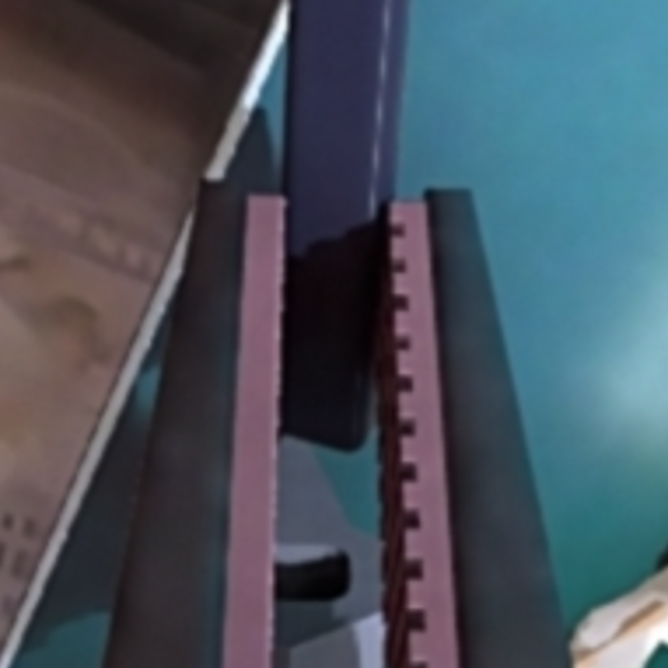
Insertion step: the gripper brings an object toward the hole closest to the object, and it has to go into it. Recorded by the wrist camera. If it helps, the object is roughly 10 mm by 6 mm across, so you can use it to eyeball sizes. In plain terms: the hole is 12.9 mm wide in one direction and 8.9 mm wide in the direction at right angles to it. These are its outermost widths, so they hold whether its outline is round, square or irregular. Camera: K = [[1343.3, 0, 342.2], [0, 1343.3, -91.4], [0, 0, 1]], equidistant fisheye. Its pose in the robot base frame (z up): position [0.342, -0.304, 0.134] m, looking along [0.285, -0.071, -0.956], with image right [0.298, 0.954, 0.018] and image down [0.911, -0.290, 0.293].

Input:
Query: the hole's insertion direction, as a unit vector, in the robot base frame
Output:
[0.94, -0.33, 0.00]
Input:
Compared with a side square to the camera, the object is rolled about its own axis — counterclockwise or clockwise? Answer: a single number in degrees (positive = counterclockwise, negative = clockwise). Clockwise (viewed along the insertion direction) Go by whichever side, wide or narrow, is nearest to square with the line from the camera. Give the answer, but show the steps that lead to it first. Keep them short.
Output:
Across its leading end, its midline runs from (276, 421) to (368, 447)
Square to the camera, that would run from (273, 431) to (371, 437)
So it's rolled about 19° clockwise
Answer: -19
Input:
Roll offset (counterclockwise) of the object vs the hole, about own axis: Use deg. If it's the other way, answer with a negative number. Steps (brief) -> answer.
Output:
Across its leading end, its midline runs from (276, 421) to (368, 447)
Matched to the hole, that would run from (273, 433) to (371, 436)
So it's rolled about 21° clockwise
Answer: -21
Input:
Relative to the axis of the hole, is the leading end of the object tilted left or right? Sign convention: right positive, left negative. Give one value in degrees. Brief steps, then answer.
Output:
Leading end at (322, 434)
30 mm back along its center line: (338, 179)
If it were straight, that would be at (331, 174)
The difference has a component of 6.9 px right
At about 11.3 px/mm, that's 6.9 / 11.3 = 0.6 mm
Its rear end leans asin(0.6 / 30) = 1° that way, so its leading end points left
Answer: -1
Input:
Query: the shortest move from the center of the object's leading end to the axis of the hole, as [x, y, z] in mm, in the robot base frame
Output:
[-0.9, -2.6, -0.2]
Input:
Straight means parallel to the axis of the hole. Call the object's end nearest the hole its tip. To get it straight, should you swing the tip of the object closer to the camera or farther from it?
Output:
closer
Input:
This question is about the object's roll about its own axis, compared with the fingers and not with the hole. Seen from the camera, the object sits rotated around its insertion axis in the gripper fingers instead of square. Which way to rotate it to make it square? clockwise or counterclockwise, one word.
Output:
counterclockwise
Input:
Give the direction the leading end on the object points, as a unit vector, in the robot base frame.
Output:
[0.94, -0.35, -0.03]
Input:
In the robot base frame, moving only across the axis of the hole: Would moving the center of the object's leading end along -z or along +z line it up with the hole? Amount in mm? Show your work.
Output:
Move right ≈ -2.8 mm, along [0.33, 0.94, 0.01]
Move to the far side ≈ 0.1 mm, along [0.00, 0.01, -1.00]
z: -2.8 × 0.01 + 0.1 × -1.0 = -0.1 mm
Answer: 0.1 mm -z
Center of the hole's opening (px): (291, 572)
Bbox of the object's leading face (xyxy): [271, 409, 373, 461]
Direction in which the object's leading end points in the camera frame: [-0.06, 0.95, 0.32]
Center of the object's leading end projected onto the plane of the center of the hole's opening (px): (317, 573)
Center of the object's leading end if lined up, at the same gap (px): (294, 433)
